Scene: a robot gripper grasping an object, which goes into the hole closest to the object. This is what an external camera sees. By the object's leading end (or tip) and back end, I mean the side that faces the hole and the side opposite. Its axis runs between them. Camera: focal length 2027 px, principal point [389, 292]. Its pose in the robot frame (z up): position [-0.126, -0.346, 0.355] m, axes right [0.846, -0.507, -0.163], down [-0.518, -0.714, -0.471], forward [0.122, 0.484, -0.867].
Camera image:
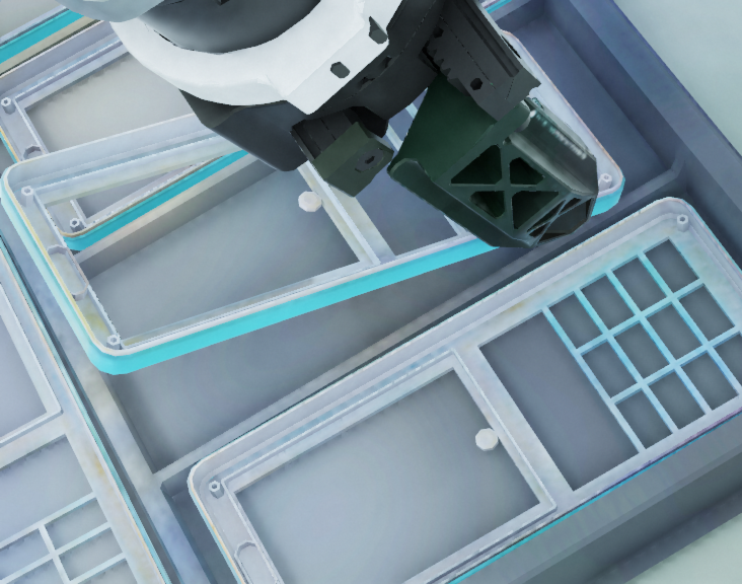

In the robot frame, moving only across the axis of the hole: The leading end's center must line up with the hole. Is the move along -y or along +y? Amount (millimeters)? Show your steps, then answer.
Move right ≈ 6.2 mm, along [0.97, -0.23, 0.00]
Move farther from the camera ≈ 8.8 mm, along [0.23, 0.97, 0.00]
y: 6.2 × -0.23 + 8.8 × 0.97 = 7.1 mm
Answer: +y, 7.1 mm

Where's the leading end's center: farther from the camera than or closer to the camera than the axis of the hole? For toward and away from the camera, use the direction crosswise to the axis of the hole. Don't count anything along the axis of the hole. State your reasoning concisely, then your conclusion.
Leading end at [319, 200], hole at [356, 222]
Gap along the axis ≈ 27.5 mm
Pushed straight in, it lands at [342, 261]
Its miss has a component of 32.3 px closer to the camera
Scale that way ≈ 3.67 px/mm
Offset = 32.3 / 3.67 = 8.8 mm
Answer: Closer

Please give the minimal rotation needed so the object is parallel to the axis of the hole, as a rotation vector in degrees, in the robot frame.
[0, -22, 0]

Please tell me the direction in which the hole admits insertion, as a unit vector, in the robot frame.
[0.00, 0.00, -1.00]

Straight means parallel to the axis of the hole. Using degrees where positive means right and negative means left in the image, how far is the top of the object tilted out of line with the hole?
22°

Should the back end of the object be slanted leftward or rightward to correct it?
It should be slanted leftward.

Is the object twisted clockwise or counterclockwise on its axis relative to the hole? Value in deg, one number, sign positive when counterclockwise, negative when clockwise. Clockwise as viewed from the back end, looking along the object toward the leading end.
0

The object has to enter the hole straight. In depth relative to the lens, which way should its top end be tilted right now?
Toward the lens

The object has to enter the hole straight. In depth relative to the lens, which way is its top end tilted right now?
Away from the lens
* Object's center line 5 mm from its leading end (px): [322, 185]
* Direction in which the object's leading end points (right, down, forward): [-0.17, 0.63, 0.76]
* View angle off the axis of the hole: 32°
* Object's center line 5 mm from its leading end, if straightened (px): [314, 188]
